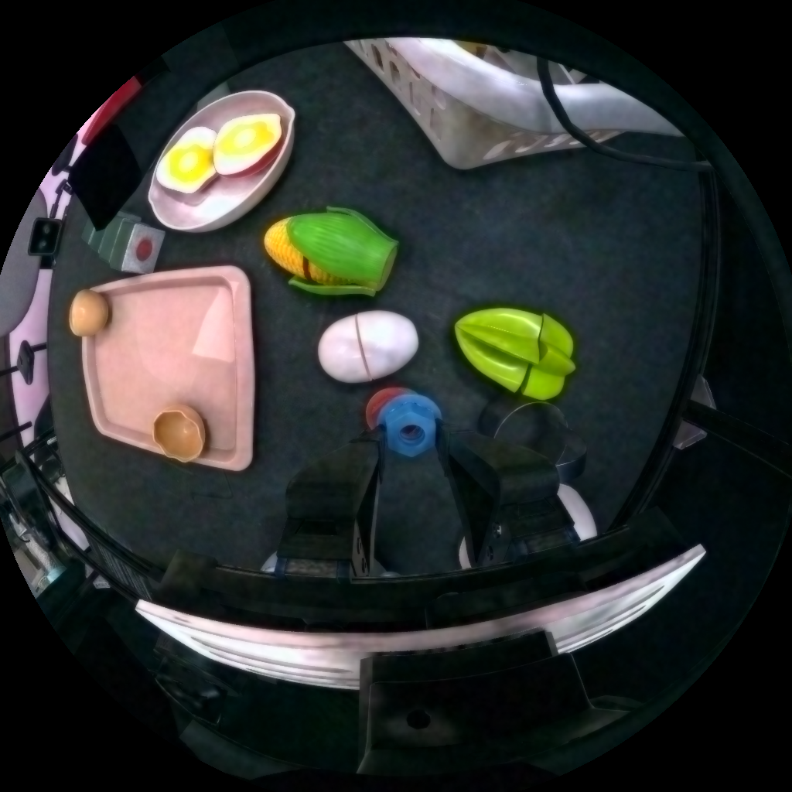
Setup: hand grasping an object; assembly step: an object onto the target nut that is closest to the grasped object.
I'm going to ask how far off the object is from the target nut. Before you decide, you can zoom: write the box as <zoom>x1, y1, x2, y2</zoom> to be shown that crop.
<zoom>340, 360, 460, 480</zoom>
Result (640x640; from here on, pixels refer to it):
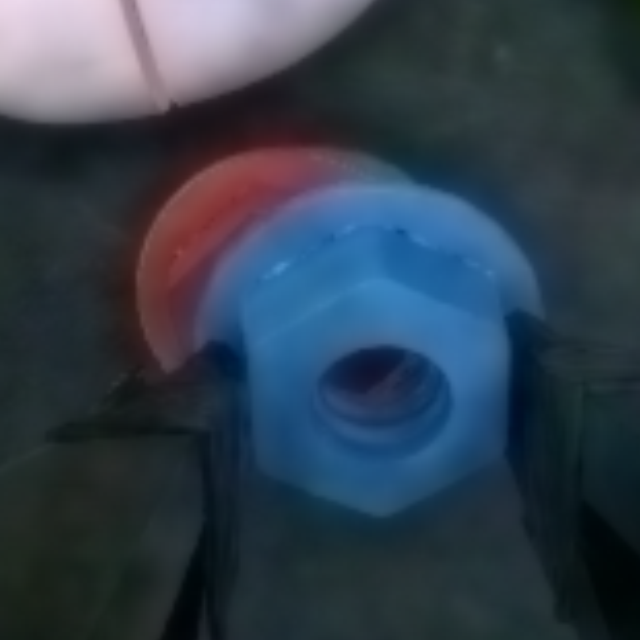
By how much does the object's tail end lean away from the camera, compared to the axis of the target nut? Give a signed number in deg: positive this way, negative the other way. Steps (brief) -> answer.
Leading end at (369, 331)
10 mm back along its center line: (378, 387)
If it were straight, that would be at (375, 369)
The difference has a component of 19.1 px farther from the camera
At about 9.87 px/mm, that's 19.1 / 9.87 = 1.9 mm
Its tail end leans asin(1.9 / 10) = 11° that way, so its leading end points closer to the camera
Answer: 11
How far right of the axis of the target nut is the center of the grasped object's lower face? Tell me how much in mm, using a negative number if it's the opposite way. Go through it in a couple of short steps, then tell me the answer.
Leading end at (369, 331), target nut at (288, 327)
Gap along the axis ≈ 13.1 mm
Pushed straight on, it lands at (361, 288)
Its miss has a component of 76.8 px right
Scale that way ≈ 9.33 px/mm
Offset = 76.8 / 9.33 = 8.2 mm
Answer: 8.2
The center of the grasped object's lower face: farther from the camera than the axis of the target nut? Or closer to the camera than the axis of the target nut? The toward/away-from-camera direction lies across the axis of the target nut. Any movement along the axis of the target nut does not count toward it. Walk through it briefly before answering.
Leading end at (369, 331), target nut at (288, 327)
Gap along the axis ≈ 13.1 mm
Pushed straight on, it lands at (361, 288)
Its miss has a component of 31.9 px closer to the camera
Scale that way ≈ 8.72 px/mm
Offset = 31.9 / 8.72 = 3.7 mm
Answer: closer
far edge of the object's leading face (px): (380, 469)
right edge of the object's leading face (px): (541, 313)
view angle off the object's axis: 32°
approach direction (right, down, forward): [-0.02, -0.26, 0.96]
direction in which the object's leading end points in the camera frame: [-0.04, -0.44, 0.89]
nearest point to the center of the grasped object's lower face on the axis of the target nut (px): (289, 373)
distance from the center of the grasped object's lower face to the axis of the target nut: 9.0 mm
